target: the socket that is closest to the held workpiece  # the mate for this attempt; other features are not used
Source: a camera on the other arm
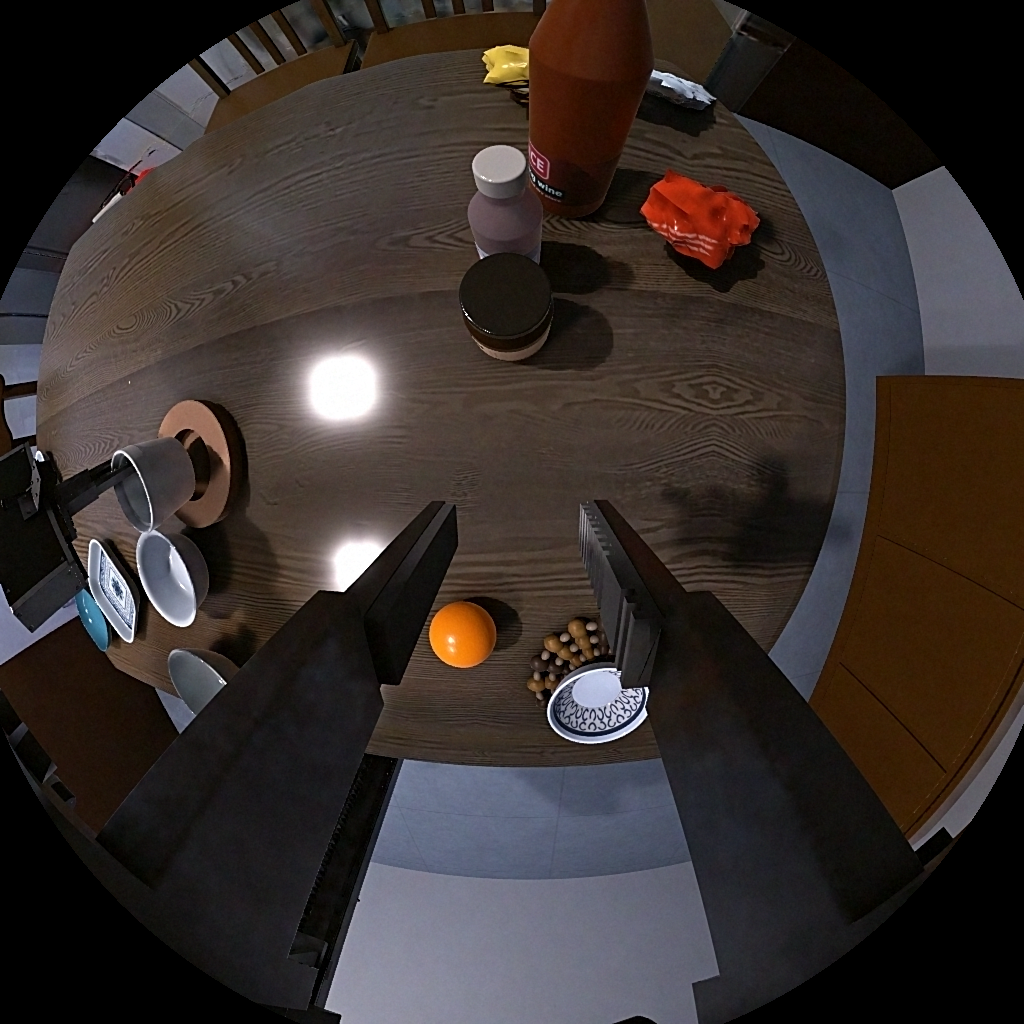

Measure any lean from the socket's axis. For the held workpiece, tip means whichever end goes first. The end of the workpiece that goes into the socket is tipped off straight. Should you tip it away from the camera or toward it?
away
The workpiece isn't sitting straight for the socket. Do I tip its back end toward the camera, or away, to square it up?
Toward
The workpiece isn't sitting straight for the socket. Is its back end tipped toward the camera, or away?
Away
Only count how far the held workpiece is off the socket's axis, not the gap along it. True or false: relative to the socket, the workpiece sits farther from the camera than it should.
True
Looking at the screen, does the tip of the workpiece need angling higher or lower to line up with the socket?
Lower
